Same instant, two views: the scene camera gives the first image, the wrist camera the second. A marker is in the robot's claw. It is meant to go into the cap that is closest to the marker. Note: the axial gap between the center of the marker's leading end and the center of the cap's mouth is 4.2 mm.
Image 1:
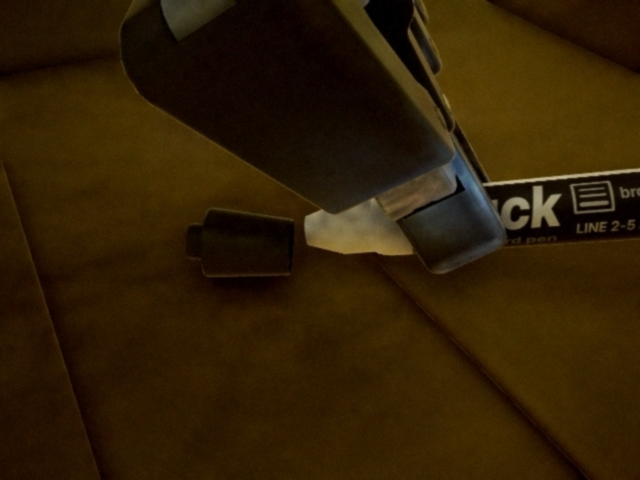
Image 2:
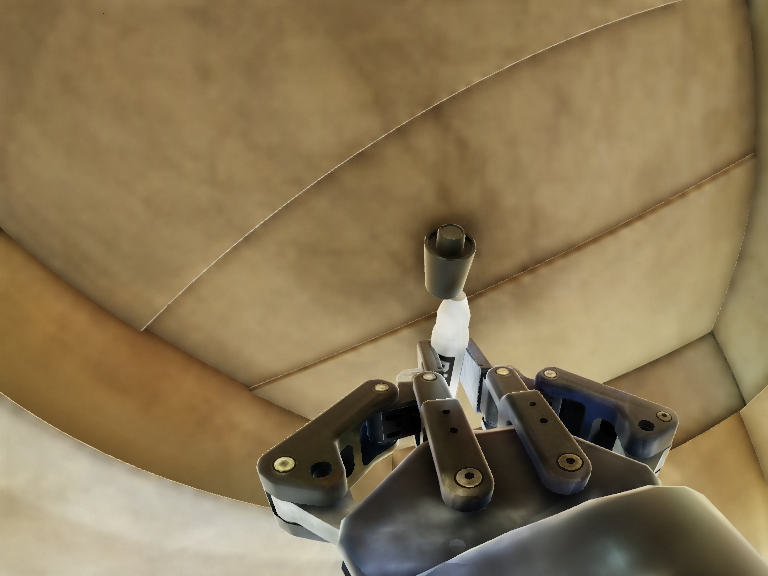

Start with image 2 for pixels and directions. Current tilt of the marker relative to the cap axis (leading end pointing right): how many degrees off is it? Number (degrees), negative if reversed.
-2
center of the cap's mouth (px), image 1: (290, 247)
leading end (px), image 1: (307, 230)

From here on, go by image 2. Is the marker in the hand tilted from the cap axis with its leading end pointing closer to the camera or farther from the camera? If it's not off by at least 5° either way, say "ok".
farther
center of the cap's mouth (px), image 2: (444, 285)
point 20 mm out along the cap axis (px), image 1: (363, 251)
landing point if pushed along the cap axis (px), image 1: (292, 229)
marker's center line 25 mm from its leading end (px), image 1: (397, 223)
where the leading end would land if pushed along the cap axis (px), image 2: (457, 288)
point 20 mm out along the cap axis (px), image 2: (439, 316)
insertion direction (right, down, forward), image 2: [-0.02, -0.68, -0.73]
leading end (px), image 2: (456, 295)
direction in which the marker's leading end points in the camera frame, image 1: [-0.99, 0.08, 0.15]
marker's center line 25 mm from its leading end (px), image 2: (450, 338)
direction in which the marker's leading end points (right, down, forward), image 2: [-0.02, -0.80, -0.60]

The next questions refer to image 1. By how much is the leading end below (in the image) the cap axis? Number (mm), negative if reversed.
-4.8

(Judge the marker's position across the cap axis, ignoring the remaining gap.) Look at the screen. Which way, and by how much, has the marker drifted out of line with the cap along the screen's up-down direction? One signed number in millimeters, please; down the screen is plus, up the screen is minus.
-4.8 mm
